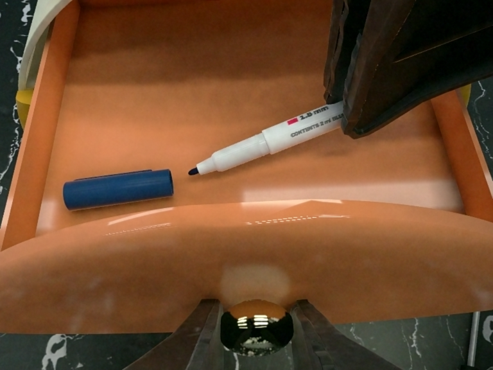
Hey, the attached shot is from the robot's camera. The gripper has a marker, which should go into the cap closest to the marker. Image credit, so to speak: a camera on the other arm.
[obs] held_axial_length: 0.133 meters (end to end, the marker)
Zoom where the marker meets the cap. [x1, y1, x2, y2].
[120, 110, 250, 240]
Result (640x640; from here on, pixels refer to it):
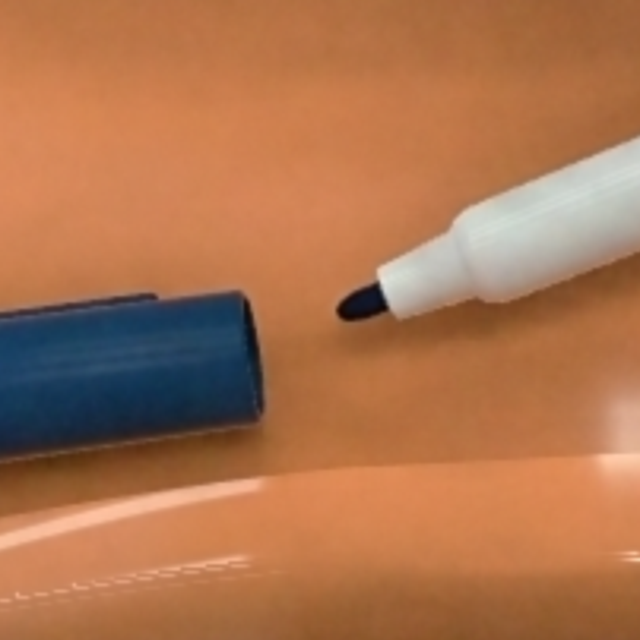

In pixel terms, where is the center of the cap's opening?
(253,356)

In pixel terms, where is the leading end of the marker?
(336,314)

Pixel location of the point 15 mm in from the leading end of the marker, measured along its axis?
(513,244)

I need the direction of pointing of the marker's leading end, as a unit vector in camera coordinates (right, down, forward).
[-0.93, 0.36, 0.08]

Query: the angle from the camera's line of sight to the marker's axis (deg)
79

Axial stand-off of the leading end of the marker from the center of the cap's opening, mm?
7.3 mm

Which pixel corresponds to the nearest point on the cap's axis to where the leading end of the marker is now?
(344,345)

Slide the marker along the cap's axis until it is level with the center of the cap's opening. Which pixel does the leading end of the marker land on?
(244,326)

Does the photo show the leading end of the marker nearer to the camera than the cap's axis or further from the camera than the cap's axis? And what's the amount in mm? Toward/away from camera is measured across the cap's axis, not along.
Unclear from this view: probably between 7.0 mm nearer and 4.0 mm further. I'd look again from closer, or from another side.

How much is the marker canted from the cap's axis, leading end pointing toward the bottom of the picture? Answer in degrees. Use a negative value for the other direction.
+14

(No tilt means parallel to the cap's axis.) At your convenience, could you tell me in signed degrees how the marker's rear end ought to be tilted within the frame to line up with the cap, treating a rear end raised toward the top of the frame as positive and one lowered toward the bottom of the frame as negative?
-14°

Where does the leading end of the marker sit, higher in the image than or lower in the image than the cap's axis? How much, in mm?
2.5 mm higher

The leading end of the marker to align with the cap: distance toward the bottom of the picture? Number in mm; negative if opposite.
+2.5

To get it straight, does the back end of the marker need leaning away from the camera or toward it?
Away from the camera
